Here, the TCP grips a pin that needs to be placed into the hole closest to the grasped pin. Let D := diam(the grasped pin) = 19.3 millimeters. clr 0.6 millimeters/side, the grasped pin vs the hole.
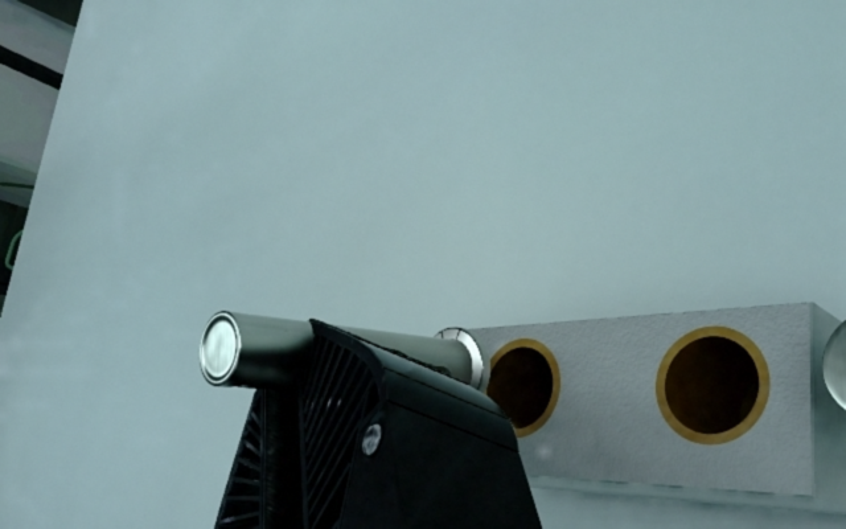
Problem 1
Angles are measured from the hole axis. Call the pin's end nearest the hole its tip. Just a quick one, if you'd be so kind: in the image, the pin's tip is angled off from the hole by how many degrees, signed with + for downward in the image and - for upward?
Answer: -8°
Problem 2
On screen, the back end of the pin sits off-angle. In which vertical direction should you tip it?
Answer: Up
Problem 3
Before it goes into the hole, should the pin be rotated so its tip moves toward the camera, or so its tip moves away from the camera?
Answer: It should be rotated so its tip moves toward the camera.
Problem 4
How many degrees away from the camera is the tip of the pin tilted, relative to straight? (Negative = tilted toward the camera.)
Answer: 2°
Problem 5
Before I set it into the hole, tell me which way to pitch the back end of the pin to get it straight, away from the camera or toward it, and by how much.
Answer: Away from the camera by 2°
